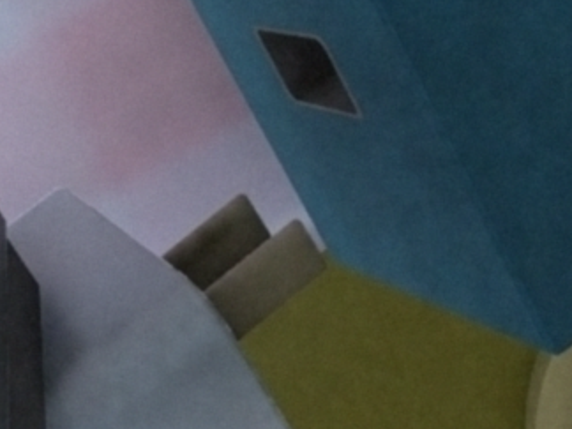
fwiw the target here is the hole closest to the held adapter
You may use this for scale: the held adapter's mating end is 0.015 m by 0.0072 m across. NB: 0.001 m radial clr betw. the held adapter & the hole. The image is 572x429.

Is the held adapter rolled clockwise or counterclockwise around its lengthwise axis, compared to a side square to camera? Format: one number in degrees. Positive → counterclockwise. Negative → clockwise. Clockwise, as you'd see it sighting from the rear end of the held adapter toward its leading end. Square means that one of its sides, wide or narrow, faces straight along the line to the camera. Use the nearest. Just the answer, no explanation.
-27

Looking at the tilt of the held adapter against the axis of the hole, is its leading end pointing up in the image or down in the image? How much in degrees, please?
Up, 2 degrees

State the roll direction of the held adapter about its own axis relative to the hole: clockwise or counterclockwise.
Clockwise

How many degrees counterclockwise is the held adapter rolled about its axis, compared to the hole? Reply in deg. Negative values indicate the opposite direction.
-5
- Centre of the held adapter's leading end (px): (287, 227)
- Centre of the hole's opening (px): (305, 70)
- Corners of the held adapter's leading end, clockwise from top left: (244, 186), (302, 217), (332, 269), (273, 235)
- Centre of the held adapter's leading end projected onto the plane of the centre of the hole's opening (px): (372, 167)
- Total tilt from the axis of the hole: 3 degrees
